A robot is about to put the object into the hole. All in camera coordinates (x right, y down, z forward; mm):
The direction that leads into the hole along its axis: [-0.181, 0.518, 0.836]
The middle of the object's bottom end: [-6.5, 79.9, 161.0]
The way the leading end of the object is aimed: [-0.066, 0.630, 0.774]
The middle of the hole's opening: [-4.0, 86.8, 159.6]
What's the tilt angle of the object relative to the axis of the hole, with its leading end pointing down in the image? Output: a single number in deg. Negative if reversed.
7

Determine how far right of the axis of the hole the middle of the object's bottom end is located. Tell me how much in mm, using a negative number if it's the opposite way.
-3

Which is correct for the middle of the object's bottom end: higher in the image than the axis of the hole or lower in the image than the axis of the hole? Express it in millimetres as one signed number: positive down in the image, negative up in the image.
-7

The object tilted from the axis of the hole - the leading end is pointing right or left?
Right
